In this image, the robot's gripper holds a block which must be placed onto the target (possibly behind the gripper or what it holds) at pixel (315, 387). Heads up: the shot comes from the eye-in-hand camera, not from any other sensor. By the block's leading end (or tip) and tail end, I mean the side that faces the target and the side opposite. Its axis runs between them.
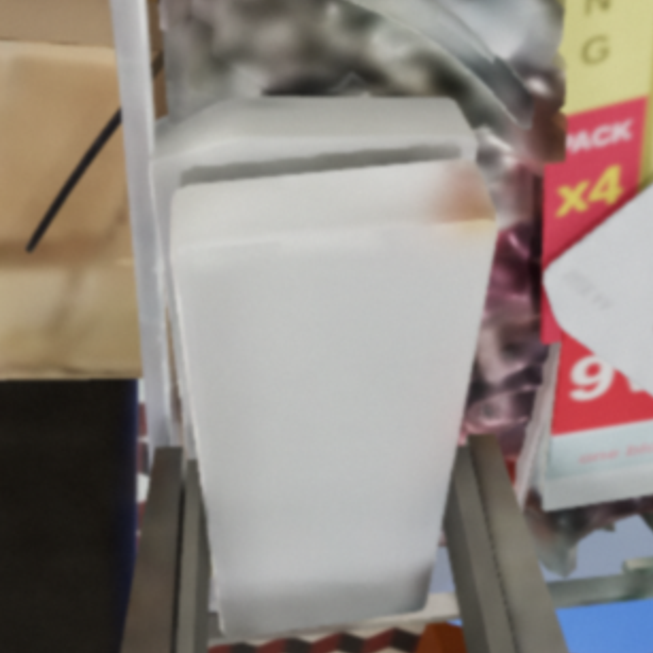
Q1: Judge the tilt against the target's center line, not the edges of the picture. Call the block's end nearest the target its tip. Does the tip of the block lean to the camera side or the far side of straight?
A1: It leans to the camera side, by 4°.

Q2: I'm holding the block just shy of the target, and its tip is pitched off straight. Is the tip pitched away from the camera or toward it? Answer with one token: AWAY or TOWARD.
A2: TOWARD
